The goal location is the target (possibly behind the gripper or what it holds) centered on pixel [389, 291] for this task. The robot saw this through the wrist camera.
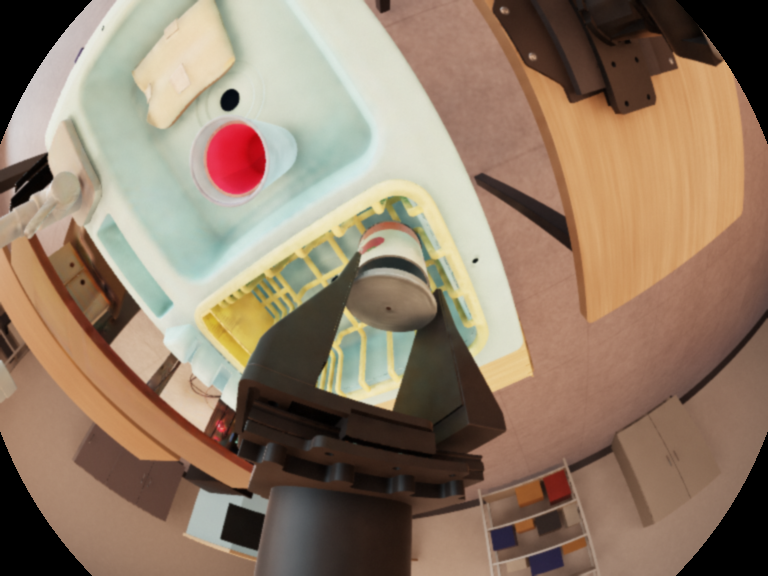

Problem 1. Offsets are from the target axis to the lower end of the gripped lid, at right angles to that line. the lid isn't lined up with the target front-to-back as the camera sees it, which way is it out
forward, toward the camera

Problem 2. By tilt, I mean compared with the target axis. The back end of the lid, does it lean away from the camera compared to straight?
Yes

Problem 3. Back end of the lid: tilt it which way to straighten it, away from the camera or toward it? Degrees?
Toward the camera, 19°

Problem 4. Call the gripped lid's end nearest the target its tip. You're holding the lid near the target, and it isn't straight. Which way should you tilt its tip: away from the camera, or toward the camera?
away

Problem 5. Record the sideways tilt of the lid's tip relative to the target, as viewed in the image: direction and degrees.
Right, 10°
